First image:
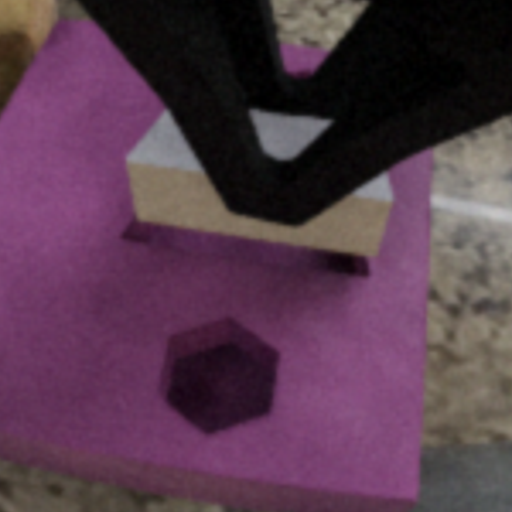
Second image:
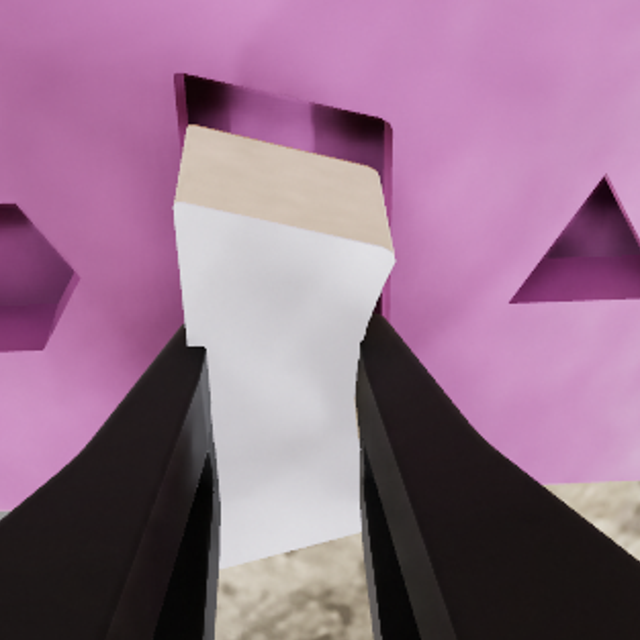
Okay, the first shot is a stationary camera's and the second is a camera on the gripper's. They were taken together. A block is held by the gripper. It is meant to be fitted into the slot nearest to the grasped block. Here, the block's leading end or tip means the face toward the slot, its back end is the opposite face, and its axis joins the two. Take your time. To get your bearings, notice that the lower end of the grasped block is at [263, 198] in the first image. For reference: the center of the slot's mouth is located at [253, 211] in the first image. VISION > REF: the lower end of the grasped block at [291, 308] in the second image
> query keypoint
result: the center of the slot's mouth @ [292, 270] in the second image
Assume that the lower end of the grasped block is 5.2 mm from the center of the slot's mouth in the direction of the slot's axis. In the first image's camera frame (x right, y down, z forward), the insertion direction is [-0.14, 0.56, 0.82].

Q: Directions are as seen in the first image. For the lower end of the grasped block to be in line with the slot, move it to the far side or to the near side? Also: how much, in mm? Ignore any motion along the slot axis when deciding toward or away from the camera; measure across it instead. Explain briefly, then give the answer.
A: The first image: leading end at [263, 198], slot at [253, 211]
The second image: leading end at [291, 308], slot at [292, 270]
Let g be the gap along the axis, d the offset away from the first image's camera, and s the offset to the right in the first image
s ≈ 2.1 mm
In the first image it looks 2.7 mm out along the axis: 0.61 g + 0.79 d - 0.01 s = 2.7
In the second image it looks -0.2 mm across the axis (right is positive): 0.99 d + 0.16 s = -0.2
Solving: g = 5.2 mm, d = -0.5 mm
Answer: Far side, 0.5 mm

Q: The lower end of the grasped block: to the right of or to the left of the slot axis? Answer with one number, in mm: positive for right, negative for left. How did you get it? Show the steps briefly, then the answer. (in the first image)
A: Leading end at [263, 198], slot at [253, 211]
Gap along the axis ≈ 5.2 mm
Pushed straight in, it lands at [263, 213]
Its miss has a component of 9.9 px right
Scale that way ≈ 4.75 px/mm
Offset = 9.9 / 4.75 = 2.1 mm
Answer: 2.1
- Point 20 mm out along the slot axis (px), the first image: [255, 146]
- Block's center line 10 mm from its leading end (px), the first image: [265, 165]
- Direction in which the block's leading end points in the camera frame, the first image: [-0.15, 0.56, 0.82]
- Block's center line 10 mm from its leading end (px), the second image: [292, 358]
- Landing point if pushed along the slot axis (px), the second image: [290, 285]

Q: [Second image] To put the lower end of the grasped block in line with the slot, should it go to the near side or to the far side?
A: Near side

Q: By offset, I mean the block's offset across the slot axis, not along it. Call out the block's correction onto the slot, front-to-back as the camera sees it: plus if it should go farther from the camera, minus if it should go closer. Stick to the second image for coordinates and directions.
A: -2.1 mm
